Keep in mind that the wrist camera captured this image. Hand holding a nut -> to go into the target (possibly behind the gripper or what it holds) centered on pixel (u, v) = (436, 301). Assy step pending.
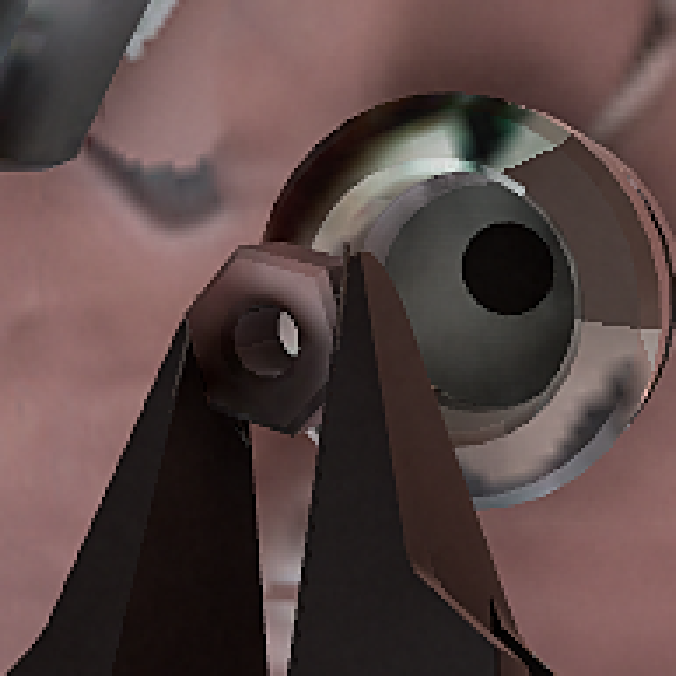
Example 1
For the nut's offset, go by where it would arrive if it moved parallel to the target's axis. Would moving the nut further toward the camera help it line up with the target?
Yes
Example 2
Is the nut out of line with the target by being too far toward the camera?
No
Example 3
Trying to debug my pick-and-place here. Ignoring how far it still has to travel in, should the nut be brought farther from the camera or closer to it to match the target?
Closer
